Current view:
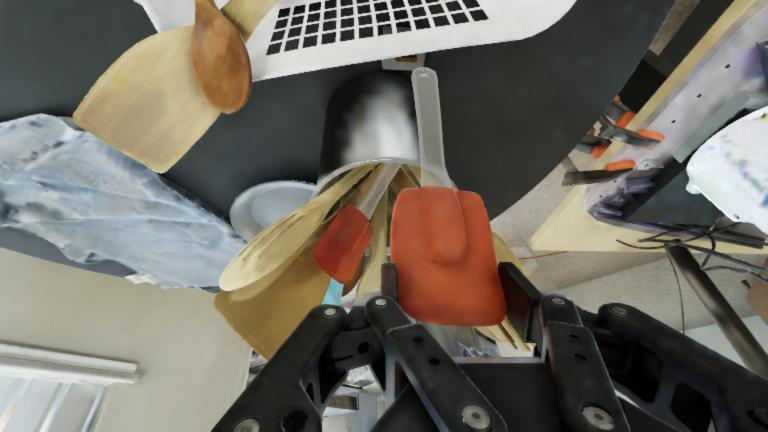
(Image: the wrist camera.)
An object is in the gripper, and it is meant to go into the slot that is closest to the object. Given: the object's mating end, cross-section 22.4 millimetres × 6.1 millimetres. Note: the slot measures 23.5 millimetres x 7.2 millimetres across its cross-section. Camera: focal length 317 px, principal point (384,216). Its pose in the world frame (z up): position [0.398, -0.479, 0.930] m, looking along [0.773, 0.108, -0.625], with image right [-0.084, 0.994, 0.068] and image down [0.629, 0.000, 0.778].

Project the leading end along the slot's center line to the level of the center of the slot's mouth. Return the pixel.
(419,58)

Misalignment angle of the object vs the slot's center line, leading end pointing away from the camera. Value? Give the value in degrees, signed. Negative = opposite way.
3

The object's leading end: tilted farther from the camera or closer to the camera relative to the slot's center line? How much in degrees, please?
3 deg farther

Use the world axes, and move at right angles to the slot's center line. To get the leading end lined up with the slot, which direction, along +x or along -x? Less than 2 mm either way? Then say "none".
none

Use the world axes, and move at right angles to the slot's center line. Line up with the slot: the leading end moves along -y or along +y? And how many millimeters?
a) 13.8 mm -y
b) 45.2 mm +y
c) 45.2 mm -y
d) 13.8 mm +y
a

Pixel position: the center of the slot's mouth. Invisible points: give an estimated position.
(406,58)

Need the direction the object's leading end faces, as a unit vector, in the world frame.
[0.02, 0.09, -1.00]

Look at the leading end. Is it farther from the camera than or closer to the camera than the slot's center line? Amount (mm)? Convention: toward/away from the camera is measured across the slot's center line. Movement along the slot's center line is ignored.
4.9 mm farther

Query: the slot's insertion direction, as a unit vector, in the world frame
[0.00, 0.00, -1.00]

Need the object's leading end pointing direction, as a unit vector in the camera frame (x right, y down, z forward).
[0.02, -0.76, 0.64]

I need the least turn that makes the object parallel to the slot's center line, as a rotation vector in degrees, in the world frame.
[-5, 1, 0]

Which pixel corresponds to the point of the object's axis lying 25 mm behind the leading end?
(424,81)

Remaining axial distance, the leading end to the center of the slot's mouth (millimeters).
21.9 mm

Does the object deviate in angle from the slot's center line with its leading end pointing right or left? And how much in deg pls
4 deg right

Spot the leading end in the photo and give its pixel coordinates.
(423,69)
